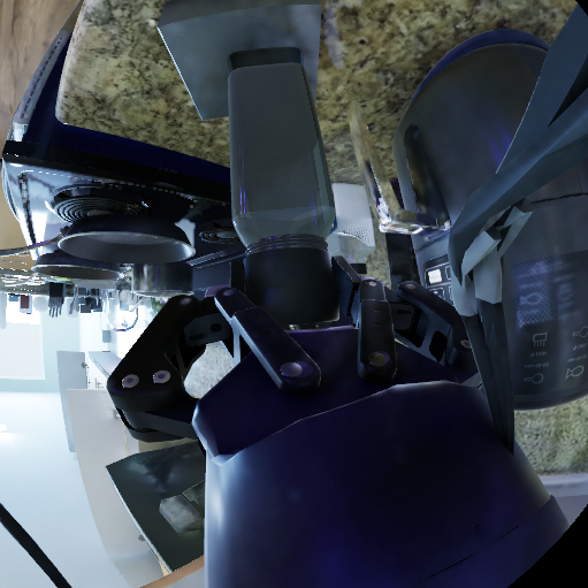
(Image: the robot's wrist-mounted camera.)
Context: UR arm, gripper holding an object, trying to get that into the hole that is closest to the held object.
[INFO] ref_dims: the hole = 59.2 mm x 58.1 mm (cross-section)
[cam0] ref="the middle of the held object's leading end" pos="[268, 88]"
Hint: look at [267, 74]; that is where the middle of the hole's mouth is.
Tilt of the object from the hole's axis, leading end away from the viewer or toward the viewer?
Away
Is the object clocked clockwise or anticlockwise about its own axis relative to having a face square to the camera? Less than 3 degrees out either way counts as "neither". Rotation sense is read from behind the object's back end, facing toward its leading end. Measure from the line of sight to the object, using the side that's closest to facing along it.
neither
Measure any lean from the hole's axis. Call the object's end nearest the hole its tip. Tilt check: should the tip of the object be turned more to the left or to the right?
right
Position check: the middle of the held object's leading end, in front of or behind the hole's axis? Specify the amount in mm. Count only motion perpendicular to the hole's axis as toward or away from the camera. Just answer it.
Behind, 0.1 mm
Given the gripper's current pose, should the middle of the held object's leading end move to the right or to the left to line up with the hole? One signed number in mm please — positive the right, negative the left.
0.0
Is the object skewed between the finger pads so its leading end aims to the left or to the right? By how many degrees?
Left, 1.1 degrees
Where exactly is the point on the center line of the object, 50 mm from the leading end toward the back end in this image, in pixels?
[275, 137]
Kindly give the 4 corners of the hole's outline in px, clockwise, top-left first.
[224, 53], [304, 45], [303, 95], [237, 100]
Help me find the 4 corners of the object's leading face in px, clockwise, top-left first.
[228, 67], [304, 60], [302, 107], [239, 113]
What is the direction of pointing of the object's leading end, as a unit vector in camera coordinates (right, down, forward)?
[-0.06, -0.98, 0.21]
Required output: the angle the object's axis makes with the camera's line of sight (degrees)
44.1 degrees
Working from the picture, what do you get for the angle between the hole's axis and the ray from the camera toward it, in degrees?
42.9 degrees
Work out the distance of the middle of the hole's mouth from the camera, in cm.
24.9 cm
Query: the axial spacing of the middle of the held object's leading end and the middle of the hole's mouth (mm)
16.9 mm
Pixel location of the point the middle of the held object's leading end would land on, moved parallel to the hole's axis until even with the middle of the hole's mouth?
[267, 74]
